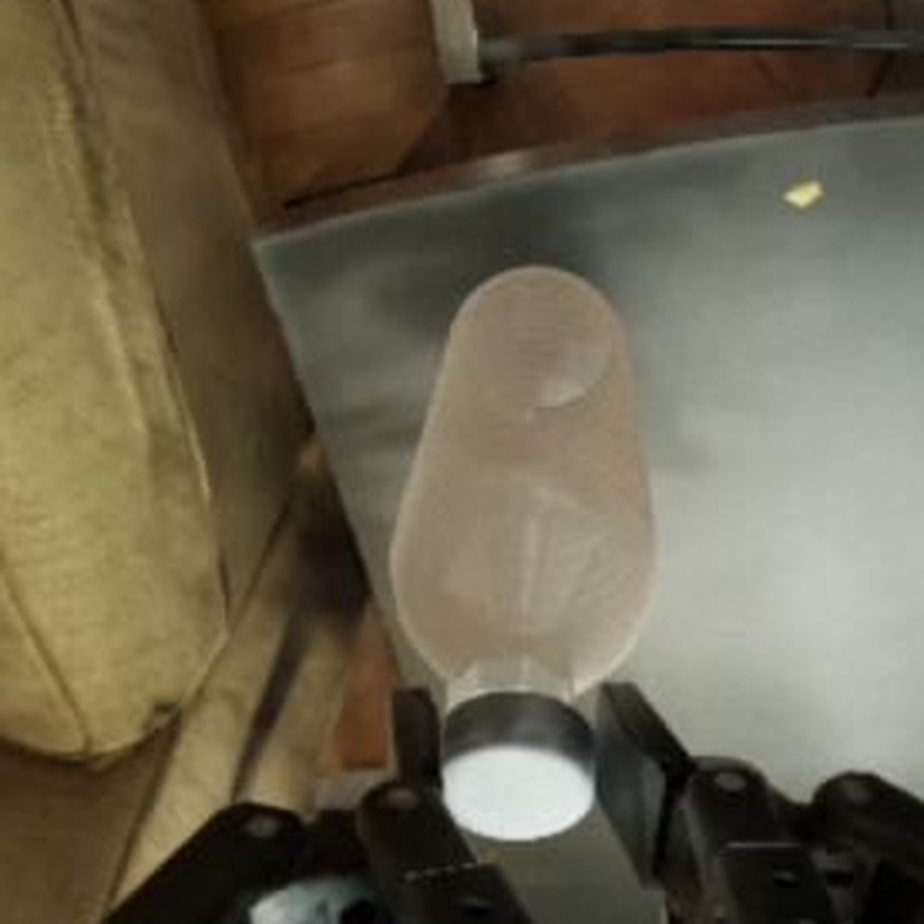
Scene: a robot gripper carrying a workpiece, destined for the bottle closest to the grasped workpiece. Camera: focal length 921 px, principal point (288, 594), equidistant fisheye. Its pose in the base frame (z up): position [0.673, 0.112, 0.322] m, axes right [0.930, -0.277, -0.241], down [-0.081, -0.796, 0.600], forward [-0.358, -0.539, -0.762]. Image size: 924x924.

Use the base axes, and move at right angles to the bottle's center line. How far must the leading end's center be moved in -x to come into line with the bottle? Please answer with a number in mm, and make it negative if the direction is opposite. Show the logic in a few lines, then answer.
Move right ≈ -1.9 mm, along [0.98, -0.19, 0.00]
Move away from the camera ≈ 0.1 mm, along [-0.19, -0.98, 0.00]
x: -1.9 × 0.98 + 0.1 × -0.19 = -1.9 mm
Final answer: 1.9

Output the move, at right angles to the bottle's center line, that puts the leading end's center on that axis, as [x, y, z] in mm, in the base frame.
[-1.9, 0.2, 0.0]

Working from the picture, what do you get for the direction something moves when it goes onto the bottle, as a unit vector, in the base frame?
[0.00, 0.00, -1.00]

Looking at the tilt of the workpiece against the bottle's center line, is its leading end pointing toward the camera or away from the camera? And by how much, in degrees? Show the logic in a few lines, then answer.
Leading end at (516, 741)
10 mm back along its center line: (512, 784)
If it were straight, that would be at (512, 781)
The difference has a component of 3.1 px away from the camera
At about 3.65 px/mm, that's 3.1 / 3.65 = 0.8 mm
Its back end leans asin(0.8 / 10) = 5° that way, so its leading end points toward the camera
Final answer: Toward, 5°
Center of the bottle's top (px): (507, 733)
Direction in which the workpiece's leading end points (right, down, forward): [0.24, -0.67, 0.71]
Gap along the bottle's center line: 2.2 mm
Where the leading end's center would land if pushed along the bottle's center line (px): (517, 733)
